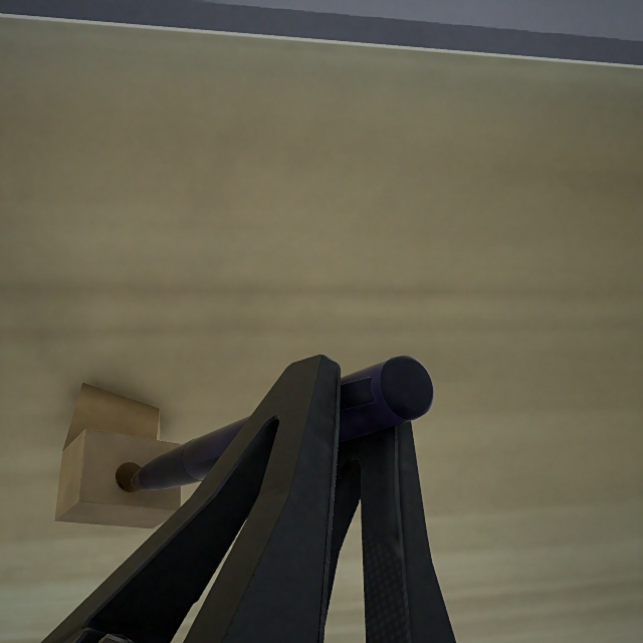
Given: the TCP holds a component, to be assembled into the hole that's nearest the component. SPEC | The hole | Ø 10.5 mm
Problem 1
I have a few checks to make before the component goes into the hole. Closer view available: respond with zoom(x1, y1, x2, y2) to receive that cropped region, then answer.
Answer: zoom(90, 410, 200, 520)
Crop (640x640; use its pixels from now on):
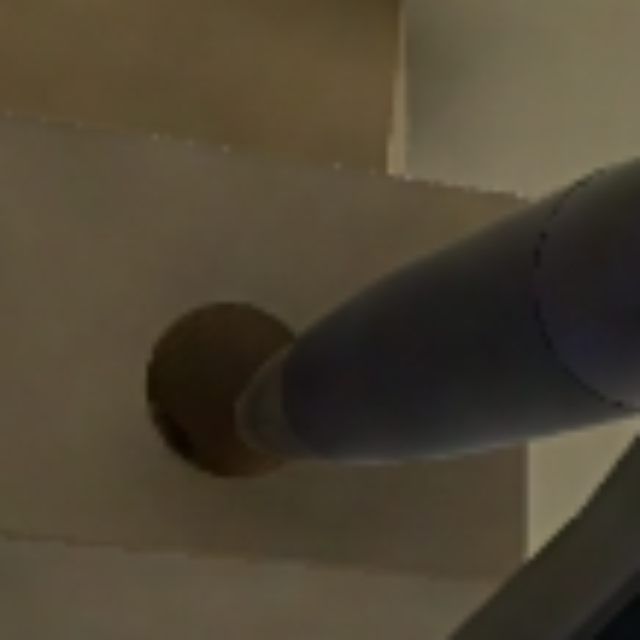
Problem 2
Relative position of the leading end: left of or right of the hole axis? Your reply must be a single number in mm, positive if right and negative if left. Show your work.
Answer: Leading end at (266, 417), hole at (233, 389)
Gap along the axis ≈ 0.4 mm
Pushed straight in, it lands at (263, 419)
Its miss has a component of 34.2 px right
Scale that way ≈ 16.76 px/mm
Offset = 34.2 / 16.76 = 2.0 mm
=> 2.0
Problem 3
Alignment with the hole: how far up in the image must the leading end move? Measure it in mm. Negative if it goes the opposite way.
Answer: 1.3
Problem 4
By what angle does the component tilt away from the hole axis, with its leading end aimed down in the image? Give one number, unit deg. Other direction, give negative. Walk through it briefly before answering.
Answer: Leading end at (266, 417)
30 mm back along its center line: (494, 337)
If it were straight, that would be at (504, 239)
The difference has a component of 93.9 px down in the image
At about 17.83 px/mm, that's 93.9 / 17.83 = 5.3 mm
Its back end leans asin(5.3 / 30) = 10° that way, so its leading end points up in the image
=> -10
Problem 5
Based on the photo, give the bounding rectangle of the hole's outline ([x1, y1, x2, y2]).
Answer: [145, 302, 319, 479]
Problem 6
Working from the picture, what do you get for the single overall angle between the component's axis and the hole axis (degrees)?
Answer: 10 degrees
